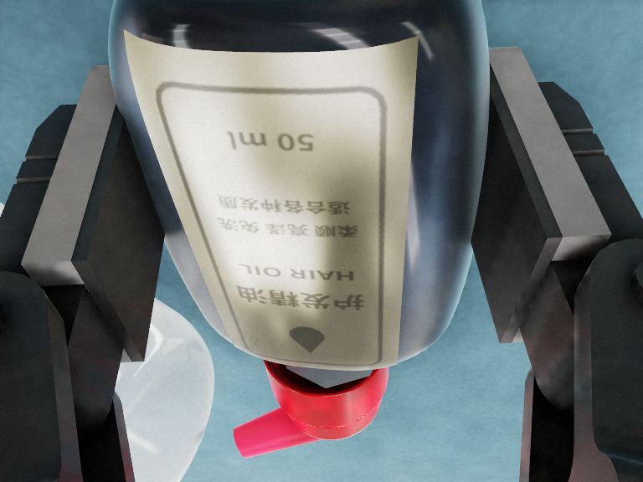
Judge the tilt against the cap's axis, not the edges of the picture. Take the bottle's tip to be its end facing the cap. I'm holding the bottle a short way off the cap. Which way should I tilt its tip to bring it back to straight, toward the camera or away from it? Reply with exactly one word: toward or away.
toward
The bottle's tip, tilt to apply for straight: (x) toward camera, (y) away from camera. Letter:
x
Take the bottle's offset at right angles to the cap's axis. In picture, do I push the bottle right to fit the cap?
No
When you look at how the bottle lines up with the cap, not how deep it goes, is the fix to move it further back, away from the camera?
Yes
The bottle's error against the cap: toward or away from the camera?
Toward
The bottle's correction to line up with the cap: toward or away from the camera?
Away
